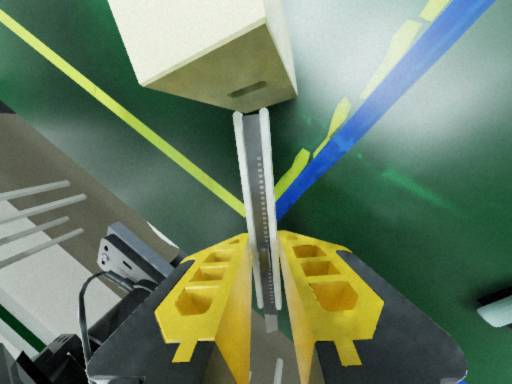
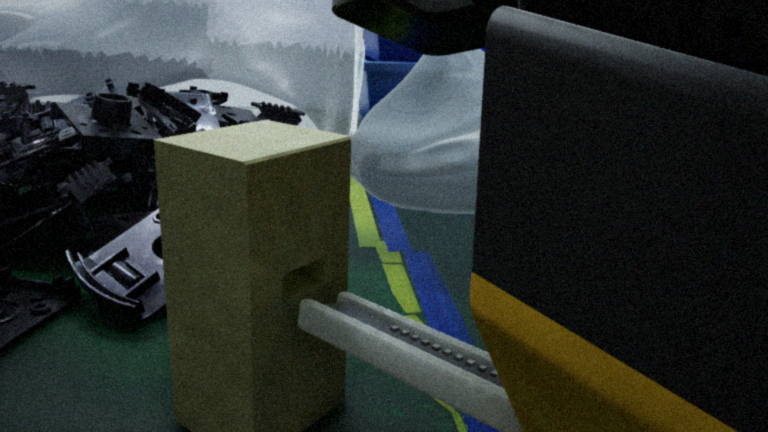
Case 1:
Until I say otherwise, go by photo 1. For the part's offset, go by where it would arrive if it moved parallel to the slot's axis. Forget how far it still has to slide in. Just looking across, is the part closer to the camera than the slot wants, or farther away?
farther away
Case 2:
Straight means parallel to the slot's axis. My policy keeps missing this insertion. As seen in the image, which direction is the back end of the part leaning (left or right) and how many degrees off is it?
Left, 7 degrees
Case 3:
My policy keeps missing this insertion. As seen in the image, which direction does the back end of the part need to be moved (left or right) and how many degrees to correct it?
Right, 7 degrees
